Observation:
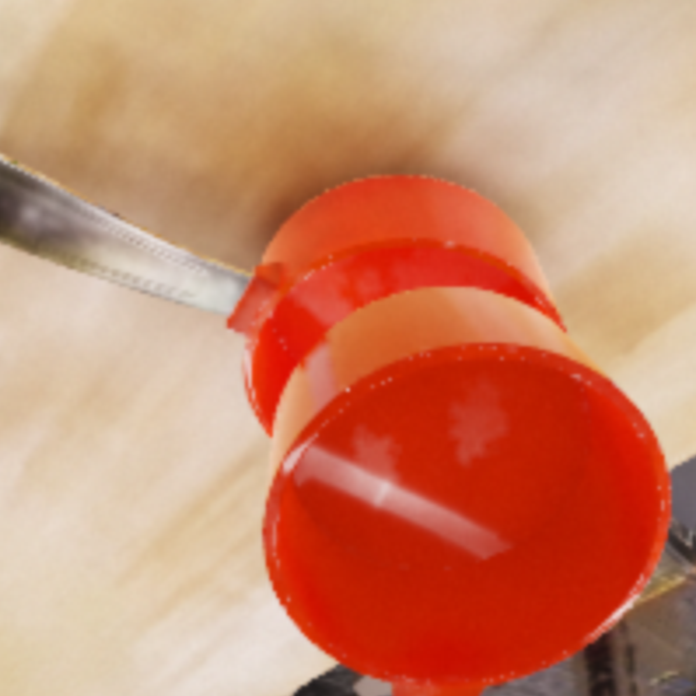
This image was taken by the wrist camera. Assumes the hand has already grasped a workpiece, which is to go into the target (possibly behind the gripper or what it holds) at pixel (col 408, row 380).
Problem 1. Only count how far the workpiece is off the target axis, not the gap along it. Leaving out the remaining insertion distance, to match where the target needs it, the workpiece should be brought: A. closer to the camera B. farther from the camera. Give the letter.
B
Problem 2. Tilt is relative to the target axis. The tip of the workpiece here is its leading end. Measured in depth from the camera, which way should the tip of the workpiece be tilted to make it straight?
Toward the camera
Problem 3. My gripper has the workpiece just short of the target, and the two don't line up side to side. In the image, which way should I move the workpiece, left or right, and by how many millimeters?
Left, 5.0 mm
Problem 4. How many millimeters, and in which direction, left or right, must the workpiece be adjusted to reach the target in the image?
5.0 mm, left
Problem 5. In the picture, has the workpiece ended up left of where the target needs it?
No
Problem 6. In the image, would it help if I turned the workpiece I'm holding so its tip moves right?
Yes
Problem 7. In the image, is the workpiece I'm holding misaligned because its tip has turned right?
No
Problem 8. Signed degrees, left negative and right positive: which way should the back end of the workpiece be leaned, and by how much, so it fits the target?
-6°
